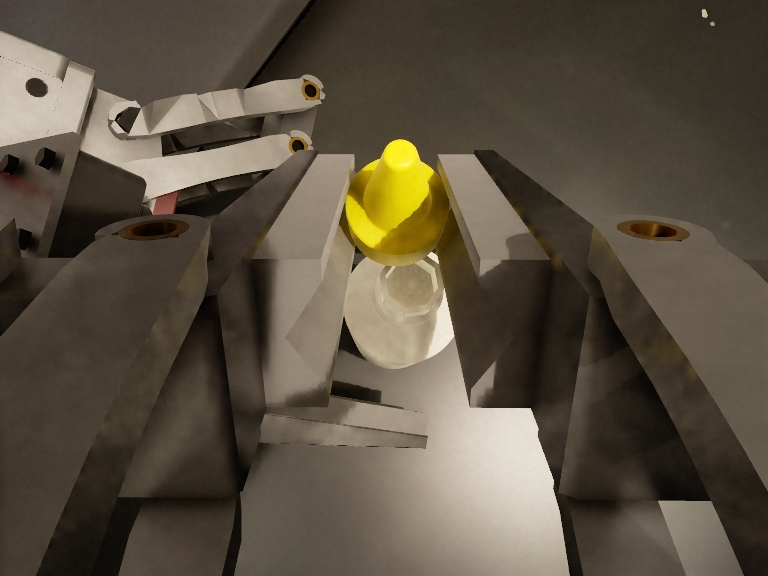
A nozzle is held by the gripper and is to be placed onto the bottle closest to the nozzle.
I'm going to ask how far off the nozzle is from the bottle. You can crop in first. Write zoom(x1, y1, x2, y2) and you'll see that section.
zoom(210, 100, 490, 380)
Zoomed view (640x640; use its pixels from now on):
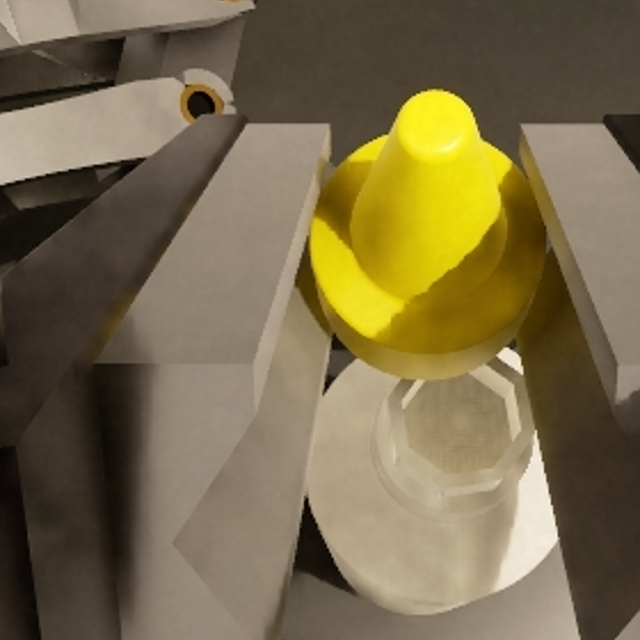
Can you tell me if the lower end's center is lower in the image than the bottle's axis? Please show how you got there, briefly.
Lower end at (425, 277), bottle at (460, 415)
Gap along the axis ≈ 14.5 mm
Pushed straight on, it lands at (419, 315)
Its miss has a component of 99.5 px toward the top of the picture
Scale that way ≈ 9.53 px/mm
Offset = 99.5 / 9.53 = 10.4 mm
Answer: no
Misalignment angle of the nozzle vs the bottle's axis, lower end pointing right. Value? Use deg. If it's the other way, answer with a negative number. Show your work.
Lower end at (425, 277)
30 mm back along its center line: (434, 146)
If it were straight, that would be at (444, 160)
The difference has a component of 10.1 px left
At about 14.41 px/mm, that's 10.1 / 14.41 = 0.7 mm
Its tail end leans asin(0.7 / 30) = 1° that way, so its lower end points right
Answer: 1
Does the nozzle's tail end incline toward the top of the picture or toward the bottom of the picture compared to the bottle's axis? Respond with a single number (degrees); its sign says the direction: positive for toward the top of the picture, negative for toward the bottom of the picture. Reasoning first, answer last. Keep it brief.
Lower end at (425, 277)
30 mm back along its center line: (434, 146)
If it were straight, that would be at (444, 160)
The difference has a component of 13.6 px toward the top of the picture
At about 13.77 px/mm, that's 13.6 / 13.77 = 1.0 mm
Its tail end leans asin(1.0 / 30) = 2° that way, so its lower end points toward the bottom of the picture
Answer: 2
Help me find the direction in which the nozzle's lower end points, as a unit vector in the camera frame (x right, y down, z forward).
[0.00, 0.19, 0.98]
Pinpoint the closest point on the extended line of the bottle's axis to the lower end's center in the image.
(472, 388)
